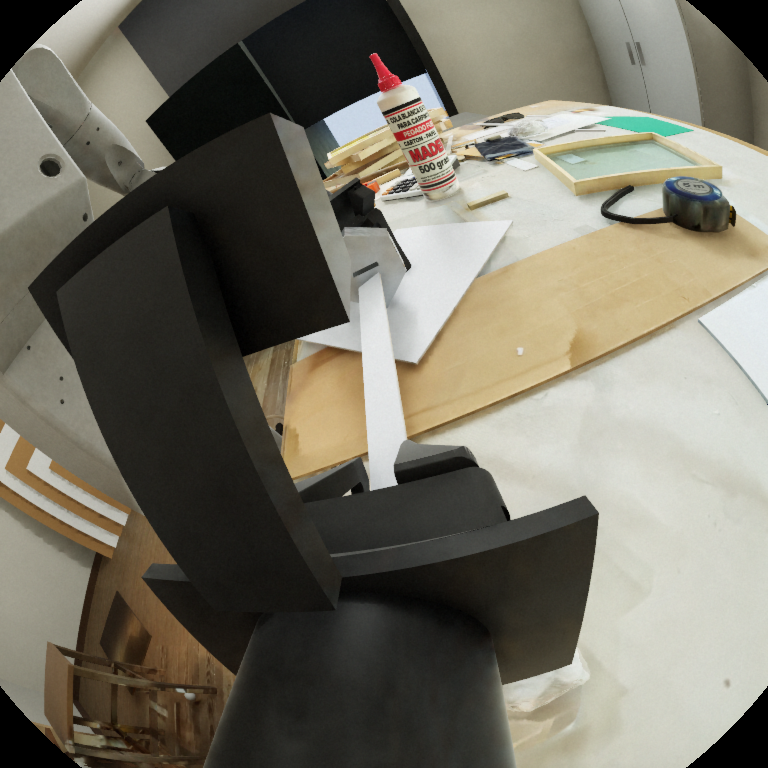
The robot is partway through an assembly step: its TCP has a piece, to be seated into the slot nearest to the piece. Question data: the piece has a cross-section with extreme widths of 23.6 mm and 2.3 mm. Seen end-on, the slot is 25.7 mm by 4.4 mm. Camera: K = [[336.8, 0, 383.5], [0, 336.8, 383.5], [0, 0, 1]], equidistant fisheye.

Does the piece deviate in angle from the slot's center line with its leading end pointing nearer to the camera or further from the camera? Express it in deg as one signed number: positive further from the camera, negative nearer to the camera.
-0.7
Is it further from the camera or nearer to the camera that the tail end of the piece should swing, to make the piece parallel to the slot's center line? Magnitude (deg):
0.7° nearer
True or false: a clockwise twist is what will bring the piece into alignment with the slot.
True
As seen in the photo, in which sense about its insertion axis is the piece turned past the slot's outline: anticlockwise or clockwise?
anticlockwise
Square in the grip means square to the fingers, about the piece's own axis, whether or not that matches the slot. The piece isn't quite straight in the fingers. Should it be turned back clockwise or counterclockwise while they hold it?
It should be turned back clockwise, 24.9 degrees.
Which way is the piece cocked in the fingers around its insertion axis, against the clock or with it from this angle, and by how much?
Against the clock, 24.9°
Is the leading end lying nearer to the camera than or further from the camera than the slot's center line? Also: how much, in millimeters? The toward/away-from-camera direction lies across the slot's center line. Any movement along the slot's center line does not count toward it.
10 mm further
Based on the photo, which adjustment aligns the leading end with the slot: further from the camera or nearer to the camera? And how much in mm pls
10 mm nearer
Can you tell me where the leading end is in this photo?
(369, 281)
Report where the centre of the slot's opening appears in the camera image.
(364, 269)
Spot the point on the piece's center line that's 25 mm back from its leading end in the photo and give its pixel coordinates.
(370, 295)
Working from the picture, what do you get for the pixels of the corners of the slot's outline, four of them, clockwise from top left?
(350, 274), (377, 261), (379, 265), (353, 277)
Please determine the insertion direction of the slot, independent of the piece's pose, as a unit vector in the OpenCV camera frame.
[-0.10, -0.71, 0.70]
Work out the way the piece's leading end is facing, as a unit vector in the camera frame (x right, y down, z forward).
[-0.09, -0.72, 0.69]
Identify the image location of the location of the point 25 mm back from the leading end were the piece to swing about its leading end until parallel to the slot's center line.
(371, 295)
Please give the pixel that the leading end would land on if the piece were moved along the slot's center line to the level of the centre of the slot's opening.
(369, 279)
